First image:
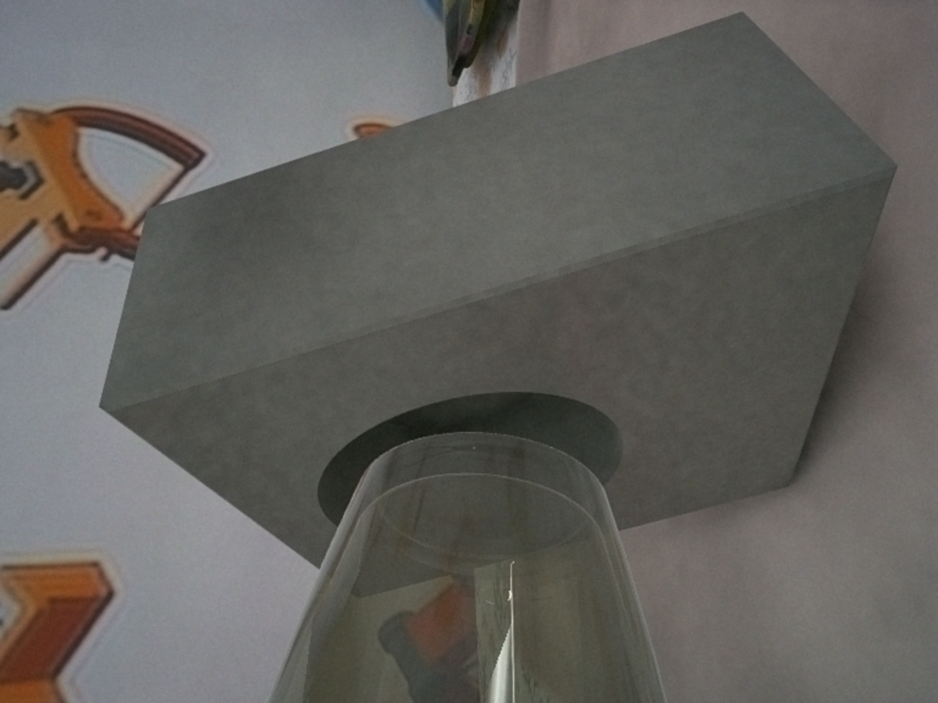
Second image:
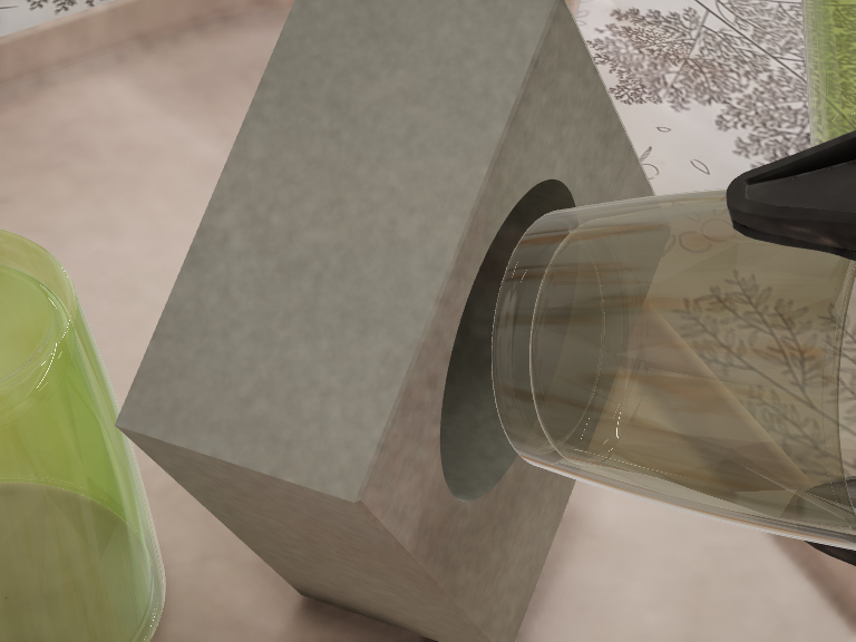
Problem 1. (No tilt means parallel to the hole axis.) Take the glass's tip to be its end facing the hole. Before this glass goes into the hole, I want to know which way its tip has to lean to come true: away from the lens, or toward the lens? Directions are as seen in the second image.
Toward the lens
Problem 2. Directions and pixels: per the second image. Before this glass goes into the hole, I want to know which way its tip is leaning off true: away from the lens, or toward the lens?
Away from the lens
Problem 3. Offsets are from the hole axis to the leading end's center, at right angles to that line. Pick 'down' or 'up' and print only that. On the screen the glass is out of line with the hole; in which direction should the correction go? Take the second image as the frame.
down
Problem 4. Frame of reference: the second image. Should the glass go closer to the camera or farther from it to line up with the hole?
Closer
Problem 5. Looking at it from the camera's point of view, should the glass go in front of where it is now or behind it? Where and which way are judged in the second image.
front
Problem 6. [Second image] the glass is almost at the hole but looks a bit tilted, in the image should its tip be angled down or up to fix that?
its tip should be angled up.
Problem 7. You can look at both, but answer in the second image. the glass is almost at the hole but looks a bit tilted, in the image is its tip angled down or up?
its tip is angled down.
